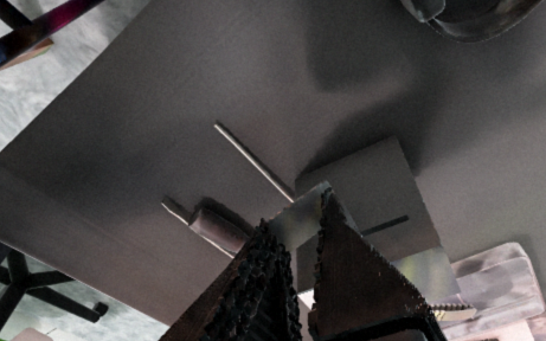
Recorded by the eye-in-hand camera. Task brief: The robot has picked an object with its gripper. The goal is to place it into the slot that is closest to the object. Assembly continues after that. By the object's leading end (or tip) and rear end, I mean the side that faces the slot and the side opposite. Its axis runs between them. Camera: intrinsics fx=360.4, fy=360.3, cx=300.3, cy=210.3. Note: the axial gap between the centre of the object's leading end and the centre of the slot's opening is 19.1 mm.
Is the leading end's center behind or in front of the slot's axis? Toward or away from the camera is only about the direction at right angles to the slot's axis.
In front

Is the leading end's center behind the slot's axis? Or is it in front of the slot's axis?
In front

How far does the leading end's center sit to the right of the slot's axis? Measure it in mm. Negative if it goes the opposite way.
-21.9

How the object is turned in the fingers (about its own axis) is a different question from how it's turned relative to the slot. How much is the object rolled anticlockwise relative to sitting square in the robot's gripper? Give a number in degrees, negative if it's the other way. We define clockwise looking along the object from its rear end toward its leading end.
21

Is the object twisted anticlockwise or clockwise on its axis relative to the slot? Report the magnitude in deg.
Anticlockwise, 22 deg

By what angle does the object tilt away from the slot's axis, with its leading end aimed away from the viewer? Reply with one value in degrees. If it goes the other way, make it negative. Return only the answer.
1

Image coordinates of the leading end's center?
(316, 233)

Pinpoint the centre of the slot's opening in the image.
(374, 229)

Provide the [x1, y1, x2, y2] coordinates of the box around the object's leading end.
[286, 211, 345, 255]

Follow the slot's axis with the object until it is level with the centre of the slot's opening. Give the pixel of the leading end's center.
(335, 259)

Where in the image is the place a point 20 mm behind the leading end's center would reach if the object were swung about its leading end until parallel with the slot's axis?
(293, 201)
